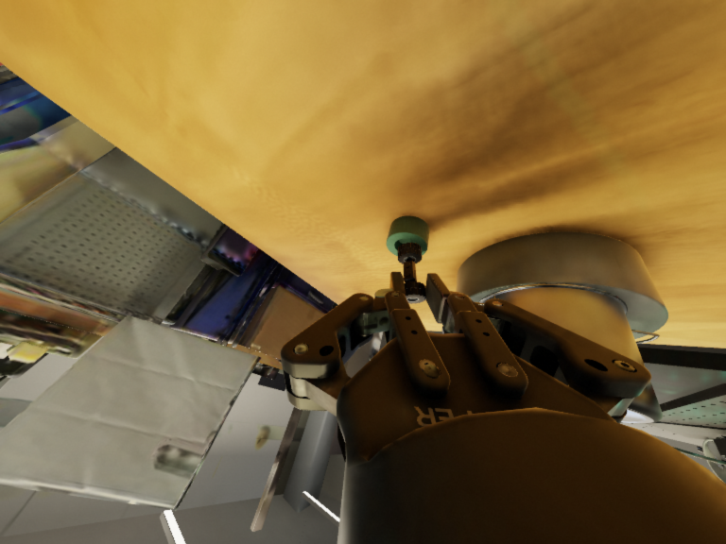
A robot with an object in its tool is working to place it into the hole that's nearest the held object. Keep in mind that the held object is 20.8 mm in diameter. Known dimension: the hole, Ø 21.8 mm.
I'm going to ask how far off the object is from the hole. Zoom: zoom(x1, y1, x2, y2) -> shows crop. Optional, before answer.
zoom(360, 230, 480, 350)
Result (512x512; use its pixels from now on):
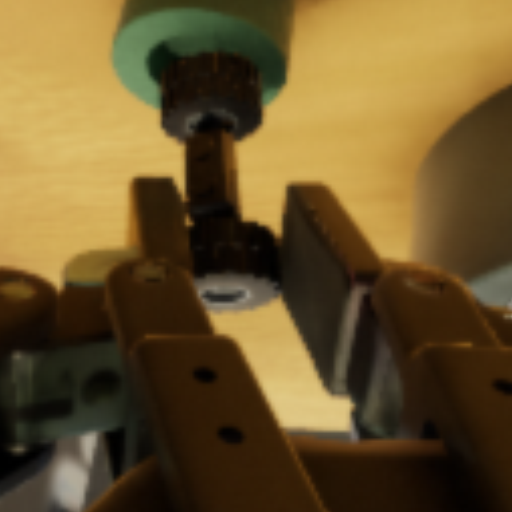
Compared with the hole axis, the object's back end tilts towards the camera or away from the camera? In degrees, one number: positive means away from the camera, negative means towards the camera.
3
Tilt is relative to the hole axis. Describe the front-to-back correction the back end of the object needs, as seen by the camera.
Leaning toward the camera
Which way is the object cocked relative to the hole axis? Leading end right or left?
Left
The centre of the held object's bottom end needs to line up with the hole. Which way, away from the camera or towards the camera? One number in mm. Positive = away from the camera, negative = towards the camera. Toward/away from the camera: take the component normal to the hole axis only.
2.2
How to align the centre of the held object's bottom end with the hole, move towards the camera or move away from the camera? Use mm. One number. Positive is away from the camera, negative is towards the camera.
2.2
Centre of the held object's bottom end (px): x=208, y=77
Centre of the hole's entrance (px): x=196, y=69
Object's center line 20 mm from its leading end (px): x=214, y=160
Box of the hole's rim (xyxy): [146, 35, 248, 100]
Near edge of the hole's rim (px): x=202, y=35
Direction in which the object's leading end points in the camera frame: [0.05, -0.88, 0.48]
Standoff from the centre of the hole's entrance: 3.6 mm
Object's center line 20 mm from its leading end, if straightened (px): x=194, y=156
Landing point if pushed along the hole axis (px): x=211, y=64
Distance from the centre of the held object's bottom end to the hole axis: 3.6 mm
